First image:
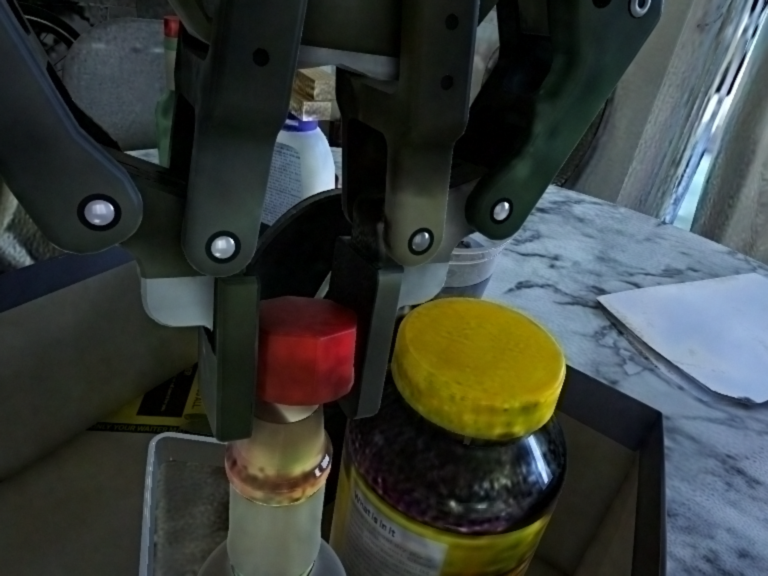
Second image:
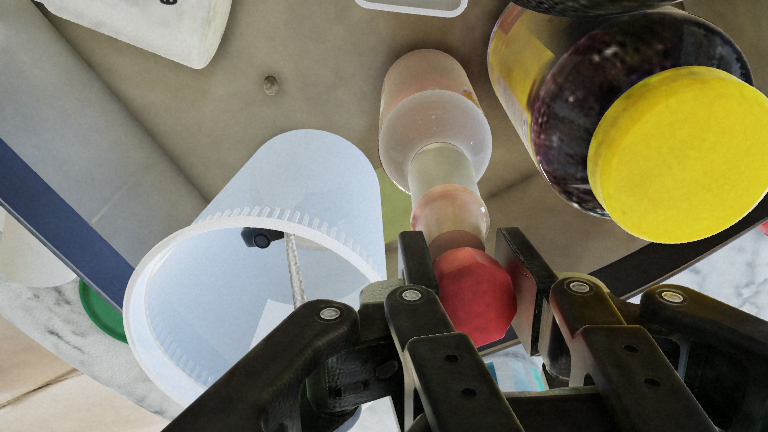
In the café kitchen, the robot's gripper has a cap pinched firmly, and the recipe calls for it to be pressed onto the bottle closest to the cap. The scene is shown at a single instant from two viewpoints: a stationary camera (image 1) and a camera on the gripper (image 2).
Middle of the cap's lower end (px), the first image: (297, 377)
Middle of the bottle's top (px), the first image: (283, 394)
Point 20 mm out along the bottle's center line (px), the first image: (286, 324)
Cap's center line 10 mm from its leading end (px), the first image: (300, 334)
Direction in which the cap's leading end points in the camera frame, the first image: [-0.09, 0.95, 0.29]
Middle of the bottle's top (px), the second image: (456, 255)
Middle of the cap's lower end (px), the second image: (462, 287)
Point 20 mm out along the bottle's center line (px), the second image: (463, 295)
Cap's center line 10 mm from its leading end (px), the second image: (470, 300)
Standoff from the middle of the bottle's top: 9.2 mm
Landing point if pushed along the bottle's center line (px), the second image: (459, 269)
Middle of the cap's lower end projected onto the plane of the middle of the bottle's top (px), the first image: (295, 408)
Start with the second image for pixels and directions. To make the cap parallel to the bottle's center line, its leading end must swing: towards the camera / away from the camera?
Towards
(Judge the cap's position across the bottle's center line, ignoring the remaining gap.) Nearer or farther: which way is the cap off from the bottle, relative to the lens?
Farther
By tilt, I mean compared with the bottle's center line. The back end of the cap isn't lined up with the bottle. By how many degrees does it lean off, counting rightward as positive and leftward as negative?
+8°
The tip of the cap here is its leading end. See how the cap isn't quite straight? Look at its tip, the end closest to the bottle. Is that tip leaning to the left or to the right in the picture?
Left
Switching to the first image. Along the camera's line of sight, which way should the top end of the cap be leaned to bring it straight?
Toward the camera
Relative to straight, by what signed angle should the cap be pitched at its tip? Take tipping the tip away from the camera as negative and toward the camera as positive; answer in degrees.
-15°
